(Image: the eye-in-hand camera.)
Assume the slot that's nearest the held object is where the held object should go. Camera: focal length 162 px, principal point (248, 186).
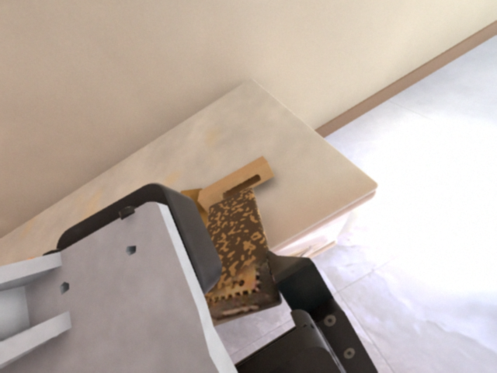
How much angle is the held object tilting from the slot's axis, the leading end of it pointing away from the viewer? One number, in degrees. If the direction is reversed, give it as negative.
-5.7
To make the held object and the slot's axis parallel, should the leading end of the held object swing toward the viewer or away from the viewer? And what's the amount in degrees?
5.7° away
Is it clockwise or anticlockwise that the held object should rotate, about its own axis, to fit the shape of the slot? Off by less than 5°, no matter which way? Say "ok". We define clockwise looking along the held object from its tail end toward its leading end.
ok
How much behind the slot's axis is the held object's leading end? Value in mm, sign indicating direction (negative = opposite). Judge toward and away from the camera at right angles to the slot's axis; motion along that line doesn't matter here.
0.7
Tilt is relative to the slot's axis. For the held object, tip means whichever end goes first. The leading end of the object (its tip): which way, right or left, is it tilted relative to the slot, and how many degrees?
Right, 3.6°
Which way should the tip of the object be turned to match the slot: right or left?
Left
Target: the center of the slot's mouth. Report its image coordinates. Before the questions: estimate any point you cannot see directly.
(240, 187)
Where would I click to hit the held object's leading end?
(231, 198)
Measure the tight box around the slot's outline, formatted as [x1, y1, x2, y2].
[218, 173, 261, 200]
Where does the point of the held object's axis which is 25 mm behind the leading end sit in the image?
(231, 208)
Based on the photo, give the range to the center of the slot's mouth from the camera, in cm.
28.7 cm
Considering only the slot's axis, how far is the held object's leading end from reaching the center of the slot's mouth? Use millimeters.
Hard to tell from this far: about 26 to 55 mm. A closer look would help.
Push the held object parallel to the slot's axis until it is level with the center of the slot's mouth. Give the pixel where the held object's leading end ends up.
(229, 189)
